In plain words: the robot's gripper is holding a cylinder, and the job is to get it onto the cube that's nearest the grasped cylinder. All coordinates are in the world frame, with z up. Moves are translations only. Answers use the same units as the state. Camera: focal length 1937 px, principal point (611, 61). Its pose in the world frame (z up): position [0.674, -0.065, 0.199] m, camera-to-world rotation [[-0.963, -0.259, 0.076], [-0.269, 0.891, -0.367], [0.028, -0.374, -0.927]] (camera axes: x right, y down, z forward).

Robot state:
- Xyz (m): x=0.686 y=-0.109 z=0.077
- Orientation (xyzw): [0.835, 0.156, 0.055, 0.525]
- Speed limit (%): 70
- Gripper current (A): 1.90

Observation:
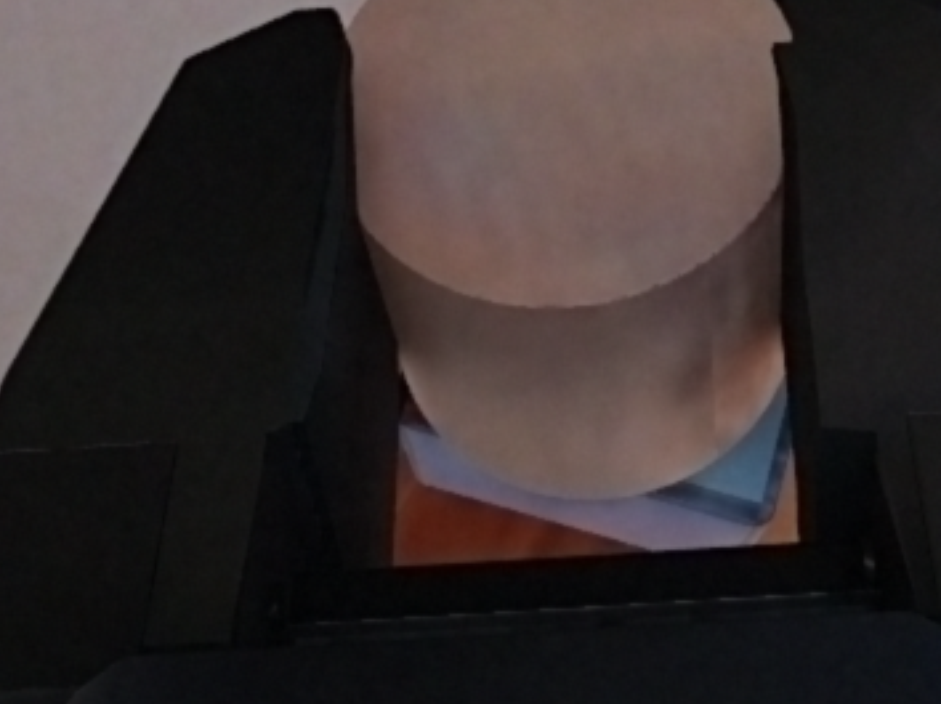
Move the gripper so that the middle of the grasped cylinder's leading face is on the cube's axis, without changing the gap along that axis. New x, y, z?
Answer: x=0.684 y=-0.113 z=0.077
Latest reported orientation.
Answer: [0.835, 0.156, 0.055, 0.525]
